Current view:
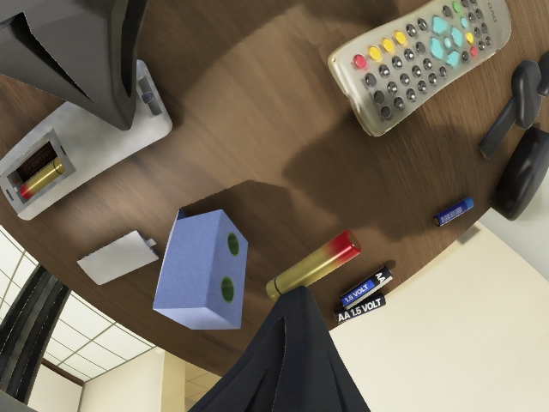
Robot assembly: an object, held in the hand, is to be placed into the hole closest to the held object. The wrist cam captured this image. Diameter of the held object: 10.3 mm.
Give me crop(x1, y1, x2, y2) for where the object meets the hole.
crop(180, 180, 390, 390)
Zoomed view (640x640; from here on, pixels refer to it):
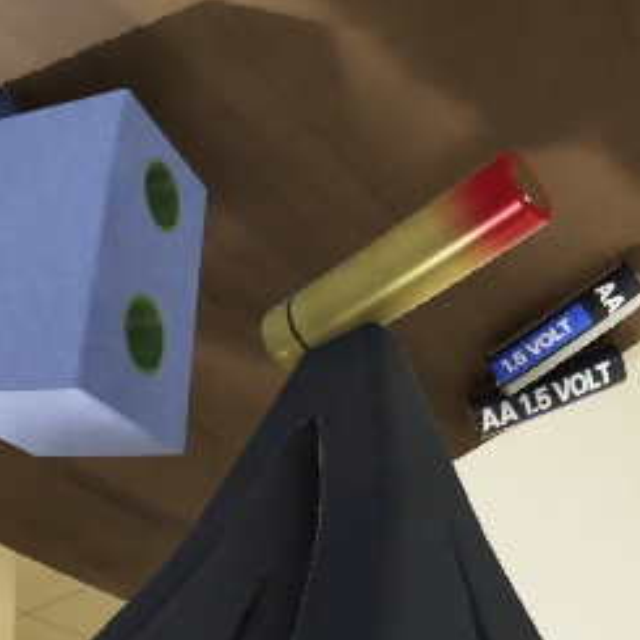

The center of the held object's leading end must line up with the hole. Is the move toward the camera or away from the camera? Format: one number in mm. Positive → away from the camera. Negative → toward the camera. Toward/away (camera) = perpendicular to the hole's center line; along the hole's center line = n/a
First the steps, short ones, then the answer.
Leading end at (282, 343), hole at (145, 334)
Gap along the axis ≈ 22.0 mm
Pushed straight in, it lands at (151, 357)
Its miss has a component of 3.3 px away from the camera
Scale that way ≈ 3.07 px/mm
Offset = 3.3 / 3.07 = 1.1 mm
Answer: -1.1

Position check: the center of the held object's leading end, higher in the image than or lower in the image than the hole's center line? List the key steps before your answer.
Leading end at (282, 343), hole at (145, 334)
Gap along the axis ≈ 22.0 mm
Pushed straight in, it lands at (151, 357)
Its miss has a component of 23.6 px down in the image
Scale that way ≈ 6.34 px/mm
Offset = 23.6 / 6.34 = 3.7 mm
Answer: Lower

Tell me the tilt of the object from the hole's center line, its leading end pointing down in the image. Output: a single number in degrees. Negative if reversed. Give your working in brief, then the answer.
Leading end at (282, 343)
30 mm back along its center line: (440, 244)
If it were straight, that would be at (486, 313)
The difference has a component of 73.9 px up in the image
At about 7.47 px/mm, that's 73.9 / 7.47 = 9.9 mm
Its tail end leans asin(9.9 / 30) = 19° that way, so its leading end points down in the image
Answer: 19

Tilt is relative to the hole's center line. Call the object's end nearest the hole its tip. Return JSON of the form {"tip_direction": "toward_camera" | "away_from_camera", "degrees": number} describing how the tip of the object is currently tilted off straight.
{"tip_direction": "away_from_camera", "degrees": 21}
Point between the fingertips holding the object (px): (349, 338)
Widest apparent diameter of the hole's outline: 74 px
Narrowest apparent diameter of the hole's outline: 36 px
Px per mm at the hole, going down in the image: 6.4
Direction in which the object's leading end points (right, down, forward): [-0.68, 0.59, 0.45]
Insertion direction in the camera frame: [-0.94, 0.22, 0.27]
